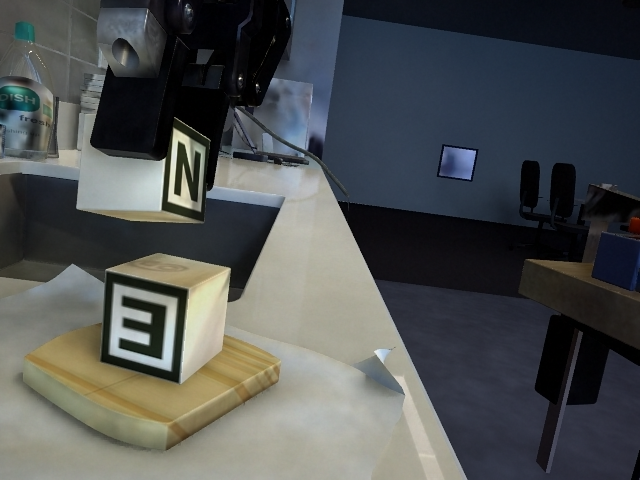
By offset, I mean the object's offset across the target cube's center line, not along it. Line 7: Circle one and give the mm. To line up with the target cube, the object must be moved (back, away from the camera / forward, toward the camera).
Forward, toward the camera, 10.6 mm
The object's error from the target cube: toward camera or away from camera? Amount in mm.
Away from camera, 10.6 mm.
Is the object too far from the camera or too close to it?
Too far from the camera, by 10.6 mm.
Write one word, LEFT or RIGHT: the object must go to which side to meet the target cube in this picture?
RIGHT
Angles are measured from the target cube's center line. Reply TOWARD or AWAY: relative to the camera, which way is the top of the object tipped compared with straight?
AWAY
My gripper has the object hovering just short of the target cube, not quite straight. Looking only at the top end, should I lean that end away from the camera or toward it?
Toward the camera.
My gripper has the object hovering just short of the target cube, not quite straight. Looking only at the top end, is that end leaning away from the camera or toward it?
Away from the camera.
